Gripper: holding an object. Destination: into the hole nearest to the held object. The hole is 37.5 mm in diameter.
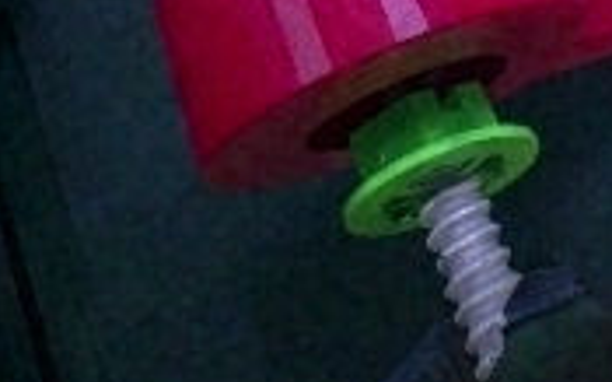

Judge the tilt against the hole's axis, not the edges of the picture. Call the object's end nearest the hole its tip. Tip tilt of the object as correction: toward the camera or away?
As correction, the tip should be tilted 10° toward the camera.
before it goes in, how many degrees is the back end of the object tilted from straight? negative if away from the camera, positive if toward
+10°
